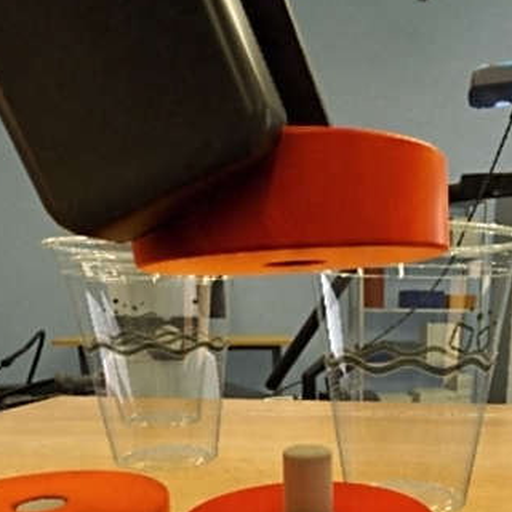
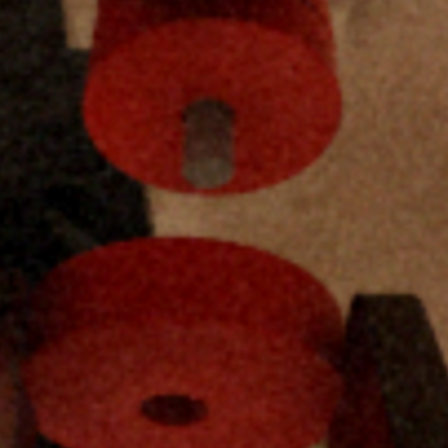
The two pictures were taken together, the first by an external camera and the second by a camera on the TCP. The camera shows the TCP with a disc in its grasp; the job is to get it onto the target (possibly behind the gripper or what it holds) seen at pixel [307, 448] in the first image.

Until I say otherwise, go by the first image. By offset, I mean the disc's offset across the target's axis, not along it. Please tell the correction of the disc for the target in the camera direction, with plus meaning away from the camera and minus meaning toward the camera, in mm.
+2.6 mm
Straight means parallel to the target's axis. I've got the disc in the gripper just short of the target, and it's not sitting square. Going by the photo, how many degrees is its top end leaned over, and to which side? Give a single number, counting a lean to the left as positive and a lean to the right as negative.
5°
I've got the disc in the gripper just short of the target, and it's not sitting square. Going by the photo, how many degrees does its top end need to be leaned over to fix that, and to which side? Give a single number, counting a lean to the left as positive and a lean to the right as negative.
-5°
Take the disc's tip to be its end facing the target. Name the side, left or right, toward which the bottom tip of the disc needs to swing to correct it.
left
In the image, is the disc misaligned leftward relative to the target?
Yes
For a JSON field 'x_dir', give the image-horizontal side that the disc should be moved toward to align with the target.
right
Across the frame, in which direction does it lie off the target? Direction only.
left
